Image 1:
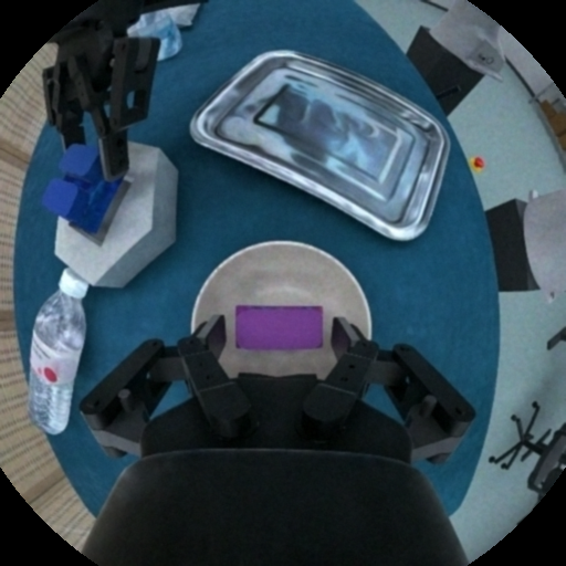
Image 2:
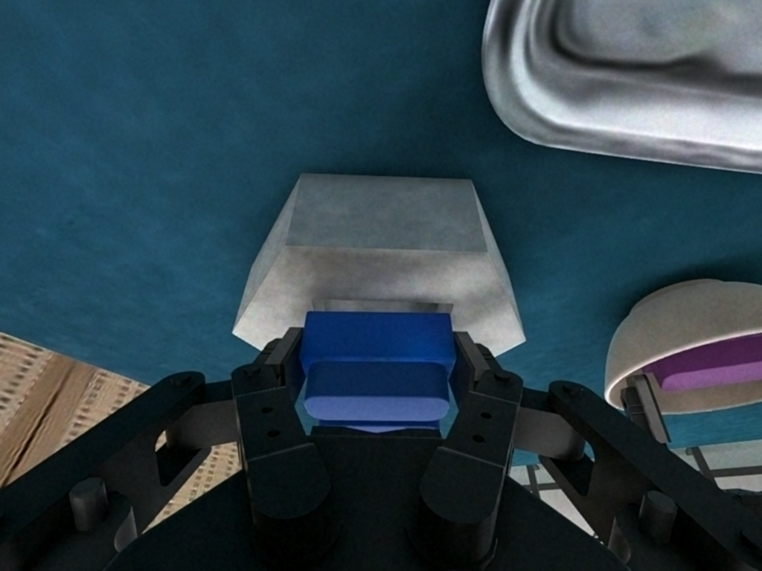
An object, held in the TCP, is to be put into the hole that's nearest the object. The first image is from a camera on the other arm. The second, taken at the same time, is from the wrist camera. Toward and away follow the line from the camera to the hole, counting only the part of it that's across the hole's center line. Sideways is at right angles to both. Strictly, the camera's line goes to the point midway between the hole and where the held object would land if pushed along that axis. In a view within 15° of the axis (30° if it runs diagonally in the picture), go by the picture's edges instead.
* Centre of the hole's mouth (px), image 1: (97, 202)
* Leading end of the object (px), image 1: (93, 192)
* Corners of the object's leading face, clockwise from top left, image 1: (93, 159), (130, 167), (97, 234), (64, 217)
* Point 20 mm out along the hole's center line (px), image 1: (83, 195)
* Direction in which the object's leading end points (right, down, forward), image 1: [-0.01, 0.07, 1.00]
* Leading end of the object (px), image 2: (378, 346)
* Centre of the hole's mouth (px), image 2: (380, 337)
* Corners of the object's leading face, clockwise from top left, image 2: (306, 309), (450, 311), (433, 375), (324, 374)
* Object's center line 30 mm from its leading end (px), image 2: (377, 408)
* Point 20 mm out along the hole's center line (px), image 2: (380, 374)
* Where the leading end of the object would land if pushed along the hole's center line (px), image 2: (378, 331)
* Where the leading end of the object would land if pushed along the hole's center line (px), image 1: (99, 196)
